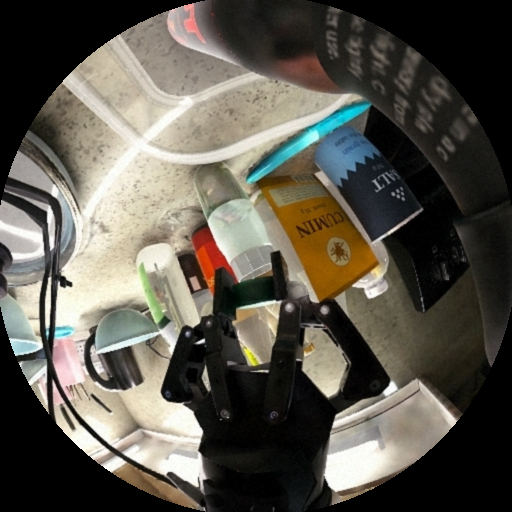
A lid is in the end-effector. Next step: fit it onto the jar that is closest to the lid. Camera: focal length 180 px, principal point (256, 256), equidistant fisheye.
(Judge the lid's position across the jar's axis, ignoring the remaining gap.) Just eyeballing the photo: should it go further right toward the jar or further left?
It should go further right.

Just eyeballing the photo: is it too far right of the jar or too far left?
It's too far left.

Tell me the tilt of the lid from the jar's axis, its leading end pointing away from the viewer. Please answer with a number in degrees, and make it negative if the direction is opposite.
6

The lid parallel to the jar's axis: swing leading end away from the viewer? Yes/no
No

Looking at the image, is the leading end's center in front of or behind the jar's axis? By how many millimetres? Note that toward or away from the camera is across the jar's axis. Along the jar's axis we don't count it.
Hard to tell from this view: probably between 0.0 mm and 22.0 mm behind. A closer look or another angle would help.

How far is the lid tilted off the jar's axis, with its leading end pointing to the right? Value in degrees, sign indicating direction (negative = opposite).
14
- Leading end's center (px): (257, 283)
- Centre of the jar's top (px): (259, 272)
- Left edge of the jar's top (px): (238, 282)
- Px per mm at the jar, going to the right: 1.3
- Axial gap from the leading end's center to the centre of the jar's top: 6.2 mm
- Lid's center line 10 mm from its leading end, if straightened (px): (262, 294)
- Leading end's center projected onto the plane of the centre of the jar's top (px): (253, 276)
